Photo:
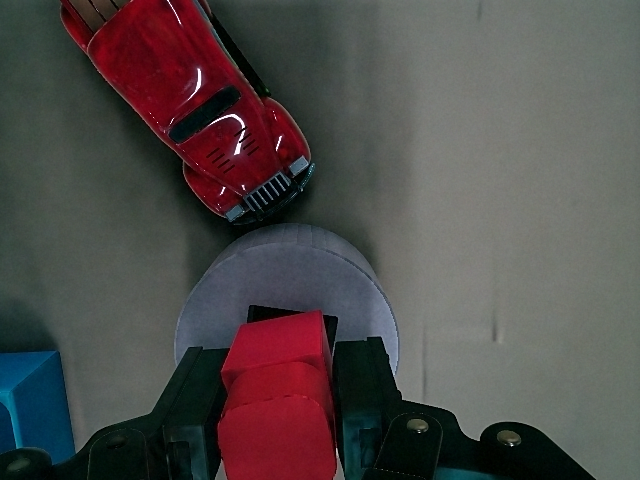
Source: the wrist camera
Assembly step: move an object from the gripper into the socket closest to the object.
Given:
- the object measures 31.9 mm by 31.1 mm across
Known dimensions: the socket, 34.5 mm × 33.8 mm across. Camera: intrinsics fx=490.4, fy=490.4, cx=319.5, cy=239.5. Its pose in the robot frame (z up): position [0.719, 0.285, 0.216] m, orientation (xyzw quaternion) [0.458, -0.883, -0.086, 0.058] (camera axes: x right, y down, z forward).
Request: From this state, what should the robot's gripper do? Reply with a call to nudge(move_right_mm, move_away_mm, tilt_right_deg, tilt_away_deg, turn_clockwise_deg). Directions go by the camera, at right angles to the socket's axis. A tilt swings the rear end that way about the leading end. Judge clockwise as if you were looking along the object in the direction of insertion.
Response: nudge(-0.6, -0.2, 1, 1, 20)
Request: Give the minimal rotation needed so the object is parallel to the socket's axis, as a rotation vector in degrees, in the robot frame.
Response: [0, -2, 0]
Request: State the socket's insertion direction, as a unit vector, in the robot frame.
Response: [0.00, 0.00, -1.00]
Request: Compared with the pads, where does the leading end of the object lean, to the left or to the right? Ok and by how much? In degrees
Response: 0°
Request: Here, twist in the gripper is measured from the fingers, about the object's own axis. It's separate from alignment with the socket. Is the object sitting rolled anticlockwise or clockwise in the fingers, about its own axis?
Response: Anticlockwise
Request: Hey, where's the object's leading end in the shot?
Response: (288, 356)
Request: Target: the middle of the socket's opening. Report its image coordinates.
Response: (287, 353)
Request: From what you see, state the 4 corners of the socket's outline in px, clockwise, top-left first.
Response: (249, 304), (338, 316), (324, 399), (238, 388)
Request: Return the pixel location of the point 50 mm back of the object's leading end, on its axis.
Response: (279, 432)
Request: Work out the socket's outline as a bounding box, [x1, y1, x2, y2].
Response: [238, 304, 338, 399]
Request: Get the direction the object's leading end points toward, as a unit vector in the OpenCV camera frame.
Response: [-0.01, -0.18, 0.98]
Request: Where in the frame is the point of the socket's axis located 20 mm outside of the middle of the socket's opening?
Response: (285, 378)
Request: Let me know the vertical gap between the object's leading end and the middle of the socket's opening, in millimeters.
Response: 2.4 mm
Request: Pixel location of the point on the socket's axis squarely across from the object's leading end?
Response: (287, 355)
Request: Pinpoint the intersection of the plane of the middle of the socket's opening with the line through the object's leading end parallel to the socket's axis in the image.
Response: (289, 353)
